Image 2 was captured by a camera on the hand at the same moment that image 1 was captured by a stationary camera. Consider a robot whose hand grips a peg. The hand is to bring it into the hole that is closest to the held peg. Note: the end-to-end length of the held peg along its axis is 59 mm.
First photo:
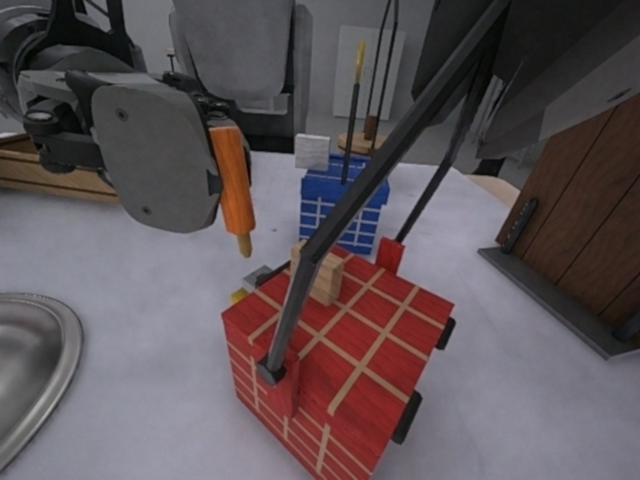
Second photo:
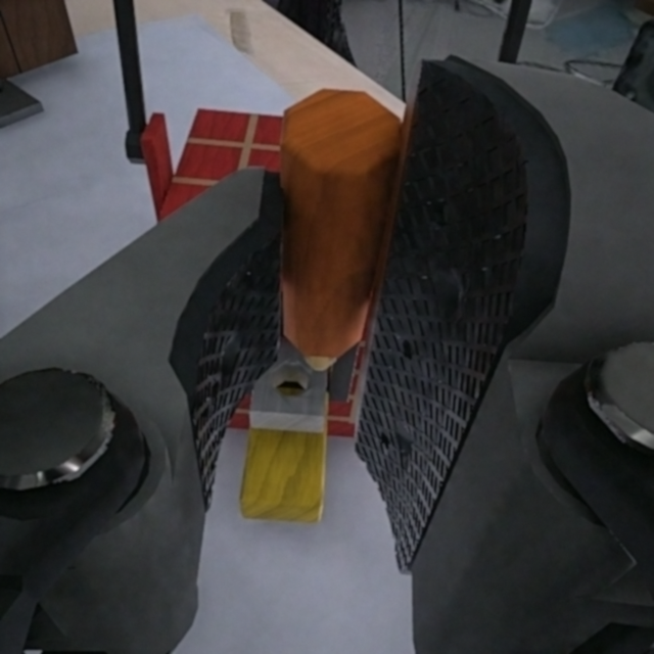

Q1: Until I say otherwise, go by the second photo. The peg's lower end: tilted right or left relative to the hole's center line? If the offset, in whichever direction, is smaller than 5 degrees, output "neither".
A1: neither
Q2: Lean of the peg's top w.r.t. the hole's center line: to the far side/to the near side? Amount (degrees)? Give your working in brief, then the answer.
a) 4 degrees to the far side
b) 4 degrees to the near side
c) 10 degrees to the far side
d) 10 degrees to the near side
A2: If it were straight, the peg would be seen about 36° from end-on
It's seen about 26° from end-on
Its top leans 36 - 26 = 10° to the near side, so its lower end points to the far side
Final answer: d
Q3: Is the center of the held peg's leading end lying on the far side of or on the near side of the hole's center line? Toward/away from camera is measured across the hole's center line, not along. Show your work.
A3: The second photo: lower end at (319, 363), hole at (290, 379)
The first photo: lower end at (247, 256), hole at (265, 278)
Let g be the gap along the axis, d the offset away from the second photo's camera, and s the offset to the right in the second photo
s ≈ 5.6 mm
In the second photo it looks 3.3 mm out along the axis: 0.56 g + 0.83 d - 0.03 s = 3.3
In the first photo it looks 11.2 mm out along the axis: 0.74 g - 0.5 d - 0.44 s = 11.2
Solving: g = 14.6 mm, d = -5.7 mm
Final answer: Near side
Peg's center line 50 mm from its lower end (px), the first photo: (226, 151)
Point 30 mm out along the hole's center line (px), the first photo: (263, 230)
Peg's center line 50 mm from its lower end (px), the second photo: (336, 183)
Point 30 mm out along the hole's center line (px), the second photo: (294, 286)
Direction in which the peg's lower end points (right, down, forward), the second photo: [-0.05, 0.49, 0.87]
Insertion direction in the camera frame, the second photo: [-0.07, 0.63, 0.77]
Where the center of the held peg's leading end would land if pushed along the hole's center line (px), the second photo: (315, 402)
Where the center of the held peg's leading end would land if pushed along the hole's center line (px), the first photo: (249, 279)
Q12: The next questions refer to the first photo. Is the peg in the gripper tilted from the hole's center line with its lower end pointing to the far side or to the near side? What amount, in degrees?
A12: Near side, 8 degrees
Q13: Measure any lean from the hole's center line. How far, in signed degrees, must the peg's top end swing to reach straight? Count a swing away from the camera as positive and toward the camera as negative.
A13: -8°
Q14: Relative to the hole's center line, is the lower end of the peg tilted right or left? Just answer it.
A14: Right
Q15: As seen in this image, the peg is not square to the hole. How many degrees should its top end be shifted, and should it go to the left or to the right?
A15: 6 degrees, to the right
